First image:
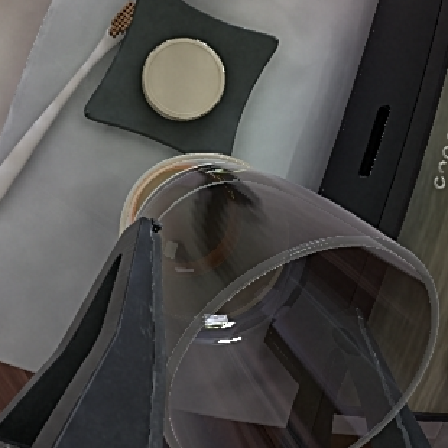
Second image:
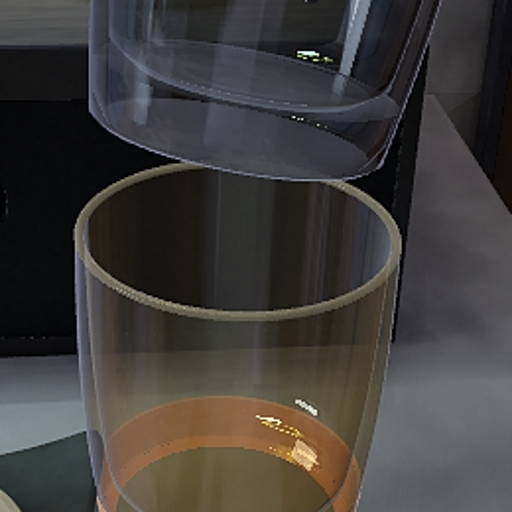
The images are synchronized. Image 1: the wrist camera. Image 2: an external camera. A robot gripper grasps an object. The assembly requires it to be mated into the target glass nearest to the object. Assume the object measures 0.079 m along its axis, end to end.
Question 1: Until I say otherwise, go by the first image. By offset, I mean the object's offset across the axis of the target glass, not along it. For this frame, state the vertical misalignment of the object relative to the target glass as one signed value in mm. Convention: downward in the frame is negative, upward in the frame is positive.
+2.7 mm

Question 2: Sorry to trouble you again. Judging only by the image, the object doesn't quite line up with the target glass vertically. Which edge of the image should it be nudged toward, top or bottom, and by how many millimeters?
Bottom, 2.7 mm

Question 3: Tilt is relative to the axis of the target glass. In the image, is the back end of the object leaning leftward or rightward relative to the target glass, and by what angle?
Rightward, 6°

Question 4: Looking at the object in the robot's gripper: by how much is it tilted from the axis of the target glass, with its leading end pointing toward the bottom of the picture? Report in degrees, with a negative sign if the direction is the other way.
-13

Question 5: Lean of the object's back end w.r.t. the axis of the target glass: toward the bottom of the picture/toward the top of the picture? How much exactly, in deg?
down, 13 degrees
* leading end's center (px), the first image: (212, 245)
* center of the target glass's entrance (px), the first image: (206, 241)
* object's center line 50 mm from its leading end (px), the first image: (267, 318)
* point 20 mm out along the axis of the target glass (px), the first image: (216, 250)
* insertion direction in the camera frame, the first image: [-0.24, -0.05, 0.97]
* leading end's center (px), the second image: (235, 138)
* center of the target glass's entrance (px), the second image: (238, 229)
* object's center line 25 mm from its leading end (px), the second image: (258, 18)
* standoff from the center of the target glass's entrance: 2.32 cm
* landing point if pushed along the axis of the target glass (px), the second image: (231, 236)
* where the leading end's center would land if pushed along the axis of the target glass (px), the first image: (202, 234)

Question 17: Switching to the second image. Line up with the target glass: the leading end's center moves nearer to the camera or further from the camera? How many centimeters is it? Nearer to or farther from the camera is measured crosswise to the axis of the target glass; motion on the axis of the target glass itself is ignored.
further, 0.30 cm

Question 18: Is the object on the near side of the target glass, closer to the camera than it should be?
Yes
